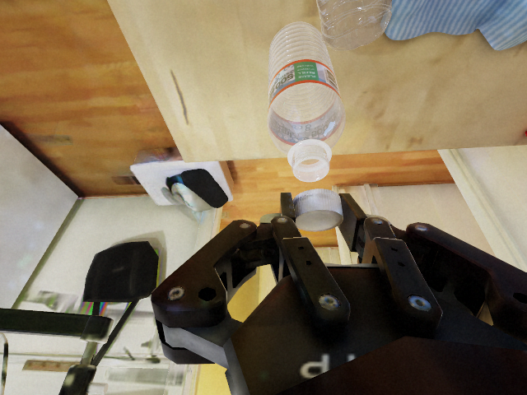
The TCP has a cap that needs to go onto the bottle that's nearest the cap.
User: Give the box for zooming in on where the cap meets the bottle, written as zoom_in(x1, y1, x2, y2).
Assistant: zoom_in(240, 140, 340, 240)
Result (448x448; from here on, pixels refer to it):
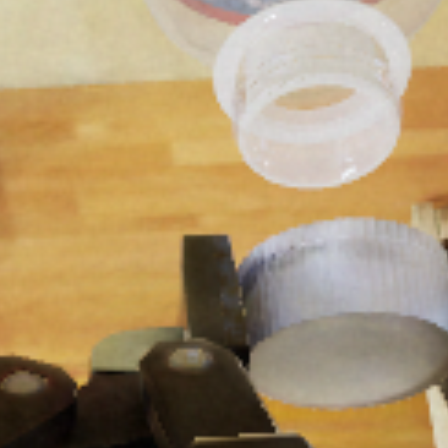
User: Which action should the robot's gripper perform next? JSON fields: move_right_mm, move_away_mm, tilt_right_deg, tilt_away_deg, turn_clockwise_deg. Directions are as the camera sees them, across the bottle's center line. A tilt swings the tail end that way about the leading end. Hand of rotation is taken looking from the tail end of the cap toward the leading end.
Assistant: {"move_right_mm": -0.9, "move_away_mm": -0.6, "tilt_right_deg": 0, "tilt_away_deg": -5, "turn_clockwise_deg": 0}
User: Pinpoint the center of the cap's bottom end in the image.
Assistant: [339, 275]
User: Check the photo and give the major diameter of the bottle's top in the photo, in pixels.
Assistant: 162 px
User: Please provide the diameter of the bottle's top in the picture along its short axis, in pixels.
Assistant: 108 px
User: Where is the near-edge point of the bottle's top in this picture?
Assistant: [311, 79]
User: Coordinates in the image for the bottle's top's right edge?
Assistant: [400, 126]
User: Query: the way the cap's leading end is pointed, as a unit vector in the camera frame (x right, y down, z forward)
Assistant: [0.01, -0.84, 0.54]
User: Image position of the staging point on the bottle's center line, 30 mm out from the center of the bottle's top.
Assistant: [335, 290]
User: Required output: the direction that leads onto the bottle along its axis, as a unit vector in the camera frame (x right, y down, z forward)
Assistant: [0.03, -0.79, 0.61]
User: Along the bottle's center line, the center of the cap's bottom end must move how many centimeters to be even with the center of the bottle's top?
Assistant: 2.7 cm
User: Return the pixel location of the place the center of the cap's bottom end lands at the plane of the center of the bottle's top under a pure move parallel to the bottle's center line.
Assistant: [324, 138]
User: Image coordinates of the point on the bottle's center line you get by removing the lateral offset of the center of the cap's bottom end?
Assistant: [333, 273]
